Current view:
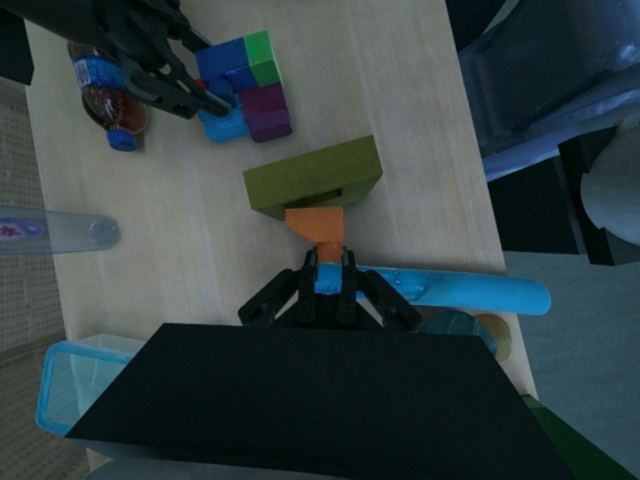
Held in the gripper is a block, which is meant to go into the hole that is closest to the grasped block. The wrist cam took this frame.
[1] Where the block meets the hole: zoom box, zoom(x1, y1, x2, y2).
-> zoom(260, 170, 380, 290)
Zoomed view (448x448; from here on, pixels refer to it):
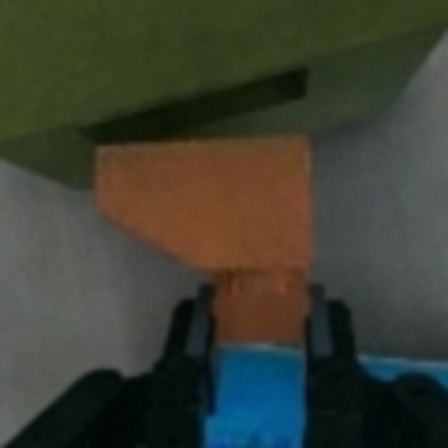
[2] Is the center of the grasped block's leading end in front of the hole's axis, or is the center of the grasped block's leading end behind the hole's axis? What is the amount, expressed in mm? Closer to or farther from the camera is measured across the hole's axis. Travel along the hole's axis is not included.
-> Unclear from this view: probably between 2.0 mm in front and 17.0 mm behind. I'd look again from closer, or from another side.
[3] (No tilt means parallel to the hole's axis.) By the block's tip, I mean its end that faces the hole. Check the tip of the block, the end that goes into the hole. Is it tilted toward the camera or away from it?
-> Away from it
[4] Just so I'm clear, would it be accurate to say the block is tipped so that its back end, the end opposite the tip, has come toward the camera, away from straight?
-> Yes
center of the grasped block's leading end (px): (206, 155)
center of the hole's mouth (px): (197, 112)
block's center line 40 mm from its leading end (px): (209, 285)
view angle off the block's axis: 73 degrees
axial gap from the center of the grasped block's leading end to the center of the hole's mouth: 10.8 mm
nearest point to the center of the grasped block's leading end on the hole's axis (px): (206, 148)
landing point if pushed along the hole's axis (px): (197, 121)
